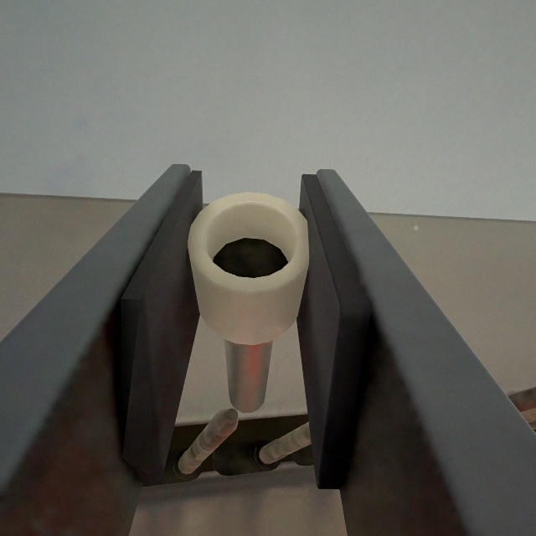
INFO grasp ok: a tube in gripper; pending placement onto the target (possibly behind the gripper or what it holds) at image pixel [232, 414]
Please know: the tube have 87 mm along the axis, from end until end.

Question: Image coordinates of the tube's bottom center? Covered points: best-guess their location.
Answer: (247,394)
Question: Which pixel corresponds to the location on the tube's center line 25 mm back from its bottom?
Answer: (247,367)
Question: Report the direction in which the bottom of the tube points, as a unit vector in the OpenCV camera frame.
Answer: [-0.05, 0.55, 0.83]
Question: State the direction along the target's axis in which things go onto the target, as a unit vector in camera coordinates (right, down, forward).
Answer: [-0.26, 0.49, 0.83]
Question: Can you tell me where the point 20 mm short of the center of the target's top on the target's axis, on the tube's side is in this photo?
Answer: (244,400)
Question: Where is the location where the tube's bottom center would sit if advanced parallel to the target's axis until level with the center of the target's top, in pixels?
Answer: (244,398)
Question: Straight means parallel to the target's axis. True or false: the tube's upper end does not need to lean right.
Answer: false
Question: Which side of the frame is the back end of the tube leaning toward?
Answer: Left
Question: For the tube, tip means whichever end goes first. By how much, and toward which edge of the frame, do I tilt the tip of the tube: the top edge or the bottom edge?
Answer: 3° toward the top edge
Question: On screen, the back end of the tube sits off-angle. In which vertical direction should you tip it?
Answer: Down
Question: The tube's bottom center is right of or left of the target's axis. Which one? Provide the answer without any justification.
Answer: right
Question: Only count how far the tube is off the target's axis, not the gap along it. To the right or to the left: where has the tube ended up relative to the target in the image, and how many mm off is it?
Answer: To the right, 4.0 mm
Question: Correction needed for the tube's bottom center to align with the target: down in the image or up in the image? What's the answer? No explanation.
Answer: down
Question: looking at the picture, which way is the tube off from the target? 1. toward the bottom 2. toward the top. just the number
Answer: 2
